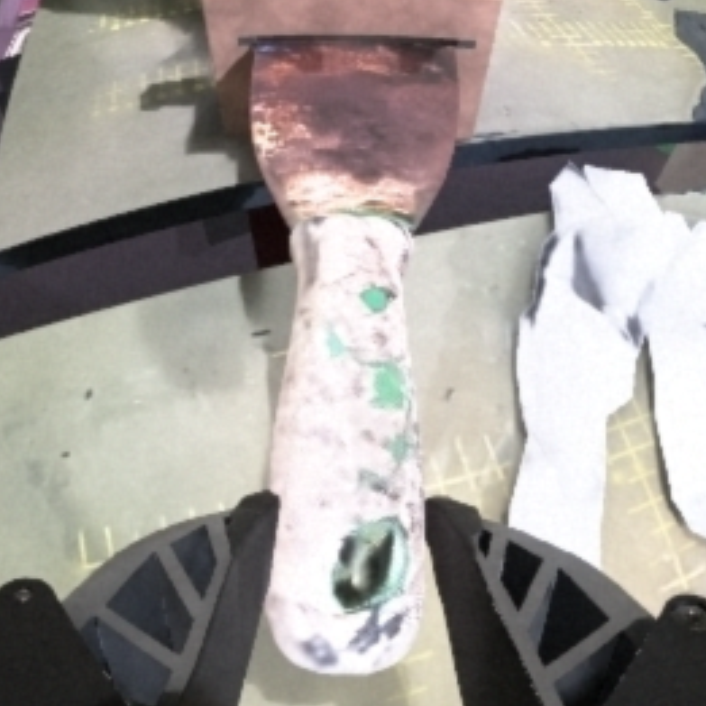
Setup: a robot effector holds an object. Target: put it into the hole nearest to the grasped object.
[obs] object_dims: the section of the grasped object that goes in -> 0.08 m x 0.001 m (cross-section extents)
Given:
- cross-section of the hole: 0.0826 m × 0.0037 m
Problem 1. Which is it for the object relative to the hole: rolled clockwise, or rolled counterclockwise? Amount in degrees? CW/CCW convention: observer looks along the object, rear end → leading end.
clockwise, 1°
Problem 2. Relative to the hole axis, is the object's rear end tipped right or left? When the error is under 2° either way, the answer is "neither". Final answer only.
neither
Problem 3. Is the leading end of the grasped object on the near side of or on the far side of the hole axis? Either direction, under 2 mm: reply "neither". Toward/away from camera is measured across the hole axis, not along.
neither
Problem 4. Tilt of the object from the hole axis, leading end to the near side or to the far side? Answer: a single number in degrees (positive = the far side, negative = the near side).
+1
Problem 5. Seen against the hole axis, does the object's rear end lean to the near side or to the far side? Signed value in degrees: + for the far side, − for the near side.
-1
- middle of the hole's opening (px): [357, 38]
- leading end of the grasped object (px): [356, 42]
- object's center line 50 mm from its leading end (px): [355, 113]
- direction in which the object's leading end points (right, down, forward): [0.00, -0.87, 0.49]
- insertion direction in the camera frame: [-0.02, -0.88, 0.47]
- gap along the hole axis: 2.7 mm
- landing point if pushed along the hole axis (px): [356, 39]
